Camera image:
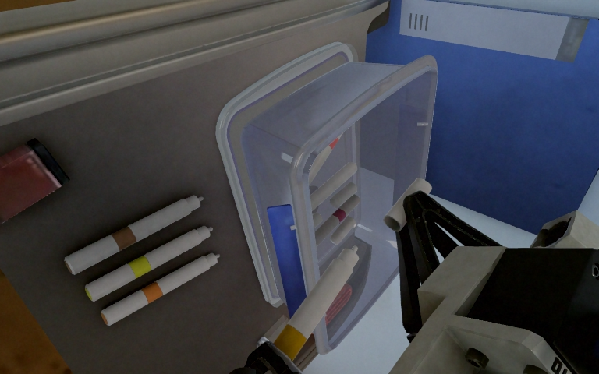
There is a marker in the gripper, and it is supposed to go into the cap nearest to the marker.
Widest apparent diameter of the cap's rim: 18 px
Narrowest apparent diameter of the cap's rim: 9 px
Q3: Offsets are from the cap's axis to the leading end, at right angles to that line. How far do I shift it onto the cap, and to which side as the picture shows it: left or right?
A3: 8 mm to the right
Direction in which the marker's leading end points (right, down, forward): [0.58, -0.65, 0.50]
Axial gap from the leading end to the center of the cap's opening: 28 mm
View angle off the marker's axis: 62°
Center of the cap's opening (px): (392, 223)
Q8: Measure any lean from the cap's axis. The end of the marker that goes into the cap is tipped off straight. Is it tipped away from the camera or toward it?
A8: away
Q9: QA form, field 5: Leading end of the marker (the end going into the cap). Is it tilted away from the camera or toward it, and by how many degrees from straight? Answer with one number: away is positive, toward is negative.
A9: 5°
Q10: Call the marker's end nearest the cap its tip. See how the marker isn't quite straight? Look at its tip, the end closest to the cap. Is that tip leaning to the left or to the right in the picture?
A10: Left
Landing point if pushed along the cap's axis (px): (383, 214)
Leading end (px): (356, 246)
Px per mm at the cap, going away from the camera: 0.8
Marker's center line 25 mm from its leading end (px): (333, 279)
